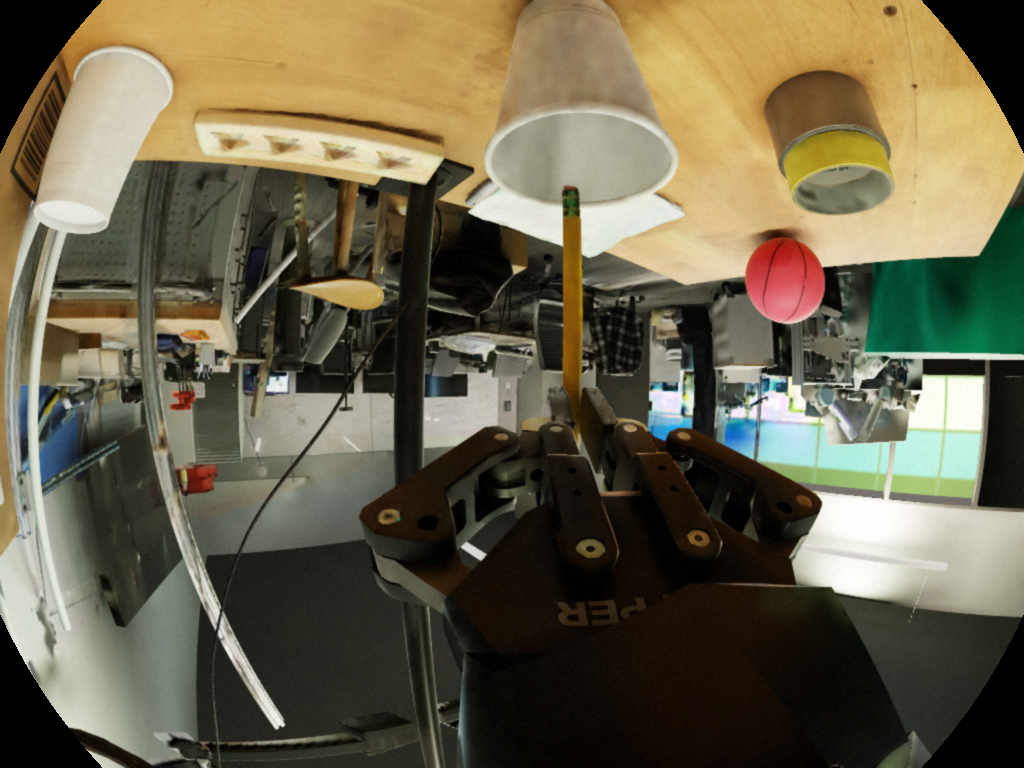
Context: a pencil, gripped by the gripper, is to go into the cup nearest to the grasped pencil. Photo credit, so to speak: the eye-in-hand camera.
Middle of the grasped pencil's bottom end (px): (570,186)
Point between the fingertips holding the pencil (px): (571,405)
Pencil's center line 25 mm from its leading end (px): (571,230)
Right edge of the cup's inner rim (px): (670,171)
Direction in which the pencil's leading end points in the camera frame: [0.02, -1.00, 0.01]
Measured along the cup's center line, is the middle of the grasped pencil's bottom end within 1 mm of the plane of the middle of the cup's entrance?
Yes
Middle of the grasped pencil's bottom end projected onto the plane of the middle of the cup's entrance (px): (570,186)
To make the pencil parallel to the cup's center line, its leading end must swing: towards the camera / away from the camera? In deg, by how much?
1 deg towards
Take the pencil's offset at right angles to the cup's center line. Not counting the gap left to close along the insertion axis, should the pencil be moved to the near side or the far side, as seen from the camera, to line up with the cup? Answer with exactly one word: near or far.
near
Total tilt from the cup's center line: 1 deg
